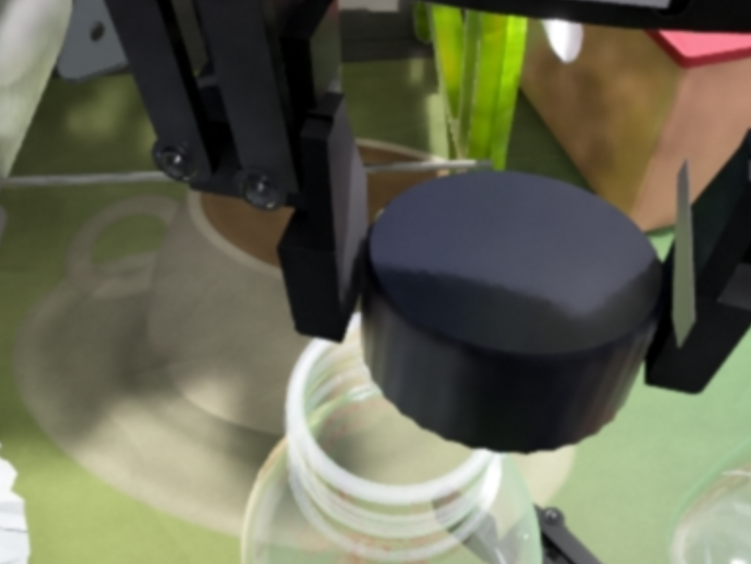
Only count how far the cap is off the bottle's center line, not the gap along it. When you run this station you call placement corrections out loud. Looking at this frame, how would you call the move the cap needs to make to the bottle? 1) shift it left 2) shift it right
1
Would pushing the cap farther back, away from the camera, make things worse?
Yes
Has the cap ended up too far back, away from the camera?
Yes
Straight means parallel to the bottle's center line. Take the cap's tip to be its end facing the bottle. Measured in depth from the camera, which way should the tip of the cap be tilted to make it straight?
Away from the camera
